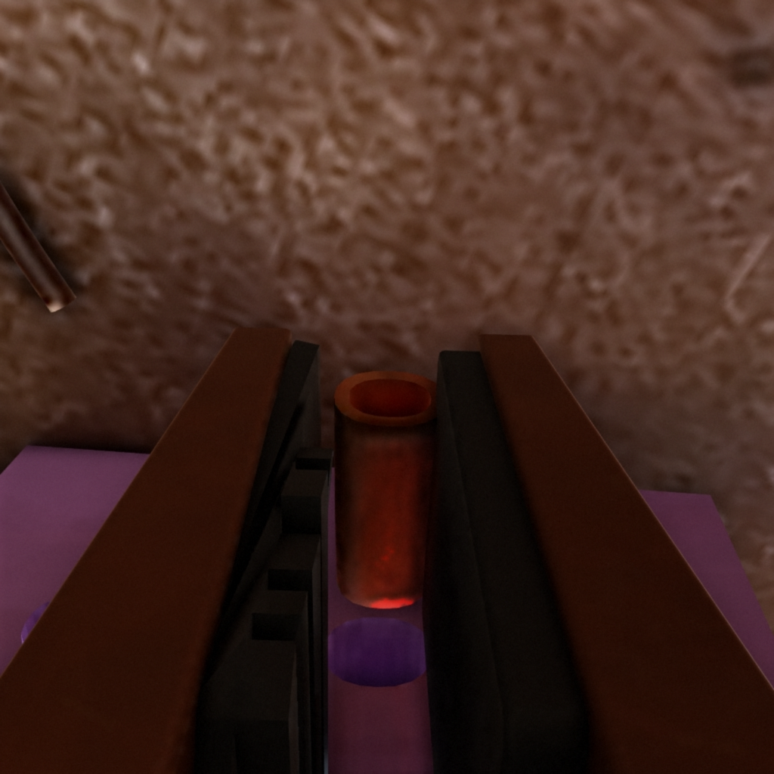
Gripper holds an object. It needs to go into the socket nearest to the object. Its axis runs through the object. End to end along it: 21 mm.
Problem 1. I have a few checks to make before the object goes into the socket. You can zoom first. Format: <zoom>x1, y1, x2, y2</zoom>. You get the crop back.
<zoom>160, 230, 630, 700</zoom>
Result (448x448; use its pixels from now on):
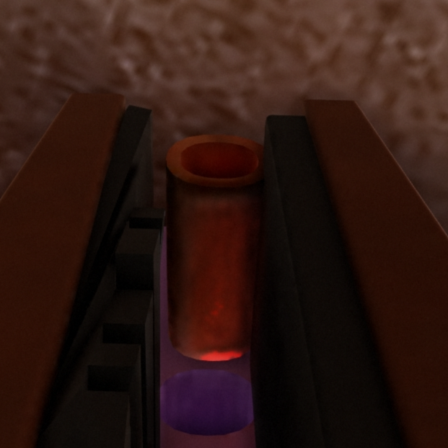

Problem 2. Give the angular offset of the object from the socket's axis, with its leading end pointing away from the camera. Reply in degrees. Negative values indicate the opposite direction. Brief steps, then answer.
Leading end at (212, 331)
20 mm back along its center line: (218, 166)
If it were straight, that would be at (217, 148)
The difference has a component of 15.5 px nearer to the camera
At about 5.82 px/mm, that's 15.5 / 5.82 = 2.7 mm
Its back end leans asin(2.7 / 20) = 8° that way, so its leading end points further from the camera
=> +8

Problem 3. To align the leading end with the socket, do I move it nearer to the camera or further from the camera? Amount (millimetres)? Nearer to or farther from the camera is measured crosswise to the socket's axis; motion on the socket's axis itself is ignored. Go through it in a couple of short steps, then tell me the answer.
Leading end at (212, 331), socket at (207, 400)
Gap along the axis ≈ 9.3 mm
Pushed straight in, it lands at (210, 401)
Its miss has a component of 0.4 px nearer to the camera
Scale that way ≈ 7.45 px/mm
Offset = 0.4 / 7.45 = 0.1 mm
=> further, 0.1 mm

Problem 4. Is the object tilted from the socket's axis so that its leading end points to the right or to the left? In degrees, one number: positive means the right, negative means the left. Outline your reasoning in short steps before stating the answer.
Leading end at (212, 331)
20 mm back along its center line: (218, 166)
If it were straight, that would be at (217, 148)
The difference has a component of 1.2 px to the right
At about 12.12 px/mm, that's 1.2 / 12.12 = 0.1 mm
Its back end leans asin(0.1 / 20) = 0° that way
=> 0

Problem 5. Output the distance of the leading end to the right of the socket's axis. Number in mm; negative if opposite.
+0.3

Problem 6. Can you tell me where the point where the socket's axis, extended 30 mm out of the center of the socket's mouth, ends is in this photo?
(214, 140)

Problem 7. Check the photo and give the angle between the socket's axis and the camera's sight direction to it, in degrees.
44 degrees

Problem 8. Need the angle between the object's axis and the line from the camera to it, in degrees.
41 degrees

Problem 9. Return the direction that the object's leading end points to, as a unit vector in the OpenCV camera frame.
[-0.03, 0.81, 0.59]

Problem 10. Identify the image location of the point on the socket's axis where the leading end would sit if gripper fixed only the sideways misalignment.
(209, 330)

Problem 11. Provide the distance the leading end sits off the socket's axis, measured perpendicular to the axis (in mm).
0.3 mm
